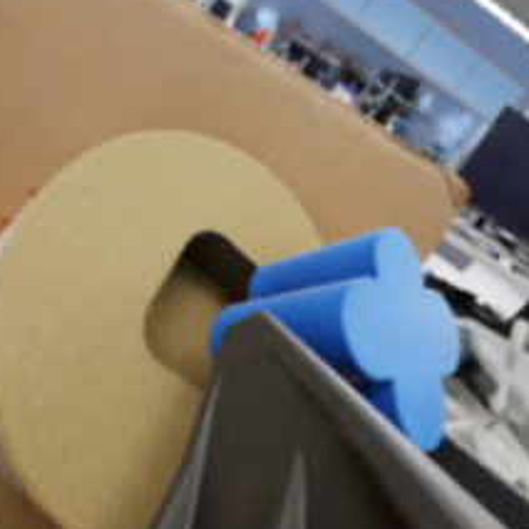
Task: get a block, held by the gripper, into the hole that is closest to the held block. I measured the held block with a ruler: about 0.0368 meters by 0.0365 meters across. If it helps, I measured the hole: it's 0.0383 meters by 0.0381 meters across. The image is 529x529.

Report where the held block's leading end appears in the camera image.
[275, 343]

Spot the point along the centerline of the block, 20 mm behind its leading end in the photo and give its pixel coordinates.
[333, 337]

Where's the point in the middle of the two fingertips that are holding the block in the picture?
[302, 351]

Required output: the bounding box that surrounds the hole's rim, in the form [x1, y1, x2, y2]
[126, 216, 289, 420]

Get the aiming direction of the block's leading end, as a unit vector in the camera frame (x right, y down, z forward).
[-0.66, 0.28, 0.70]

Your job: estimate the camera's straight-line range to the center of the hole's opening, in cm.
10.7 cm

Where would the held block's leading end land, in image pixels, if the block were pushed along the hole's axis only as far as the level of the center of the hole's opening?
[262, 344]

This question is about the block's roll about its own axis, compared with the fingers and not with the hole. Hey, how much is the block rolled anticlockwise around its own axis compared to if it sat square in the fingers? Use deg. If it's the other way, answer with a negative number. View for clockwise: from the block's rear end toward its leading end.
-24

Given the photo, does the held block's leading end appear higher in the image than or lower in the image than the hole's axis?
lower

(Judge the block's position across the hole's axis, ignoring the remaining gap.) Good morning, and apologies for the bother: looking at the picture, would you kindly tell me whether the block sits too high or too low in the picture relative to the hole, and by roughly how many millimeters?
Too low, by 9 mm

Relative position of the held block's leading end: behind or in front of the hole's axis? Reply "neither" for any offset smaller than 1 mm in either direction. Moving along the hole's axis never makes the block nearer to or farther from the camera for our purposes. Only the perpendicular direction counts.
behind

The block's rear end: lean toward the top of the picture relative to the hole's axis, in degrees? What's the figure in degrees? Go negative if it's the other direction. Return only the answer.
+1

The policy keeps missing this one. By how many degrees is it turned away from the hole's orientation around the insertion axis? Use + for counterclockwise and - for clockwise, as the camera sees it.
-15°

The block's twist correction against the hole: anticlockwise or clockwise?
The twist correction is anticlockwise.

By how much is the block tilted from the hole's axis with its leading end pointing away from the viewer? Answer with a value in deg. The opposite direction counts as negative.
+1
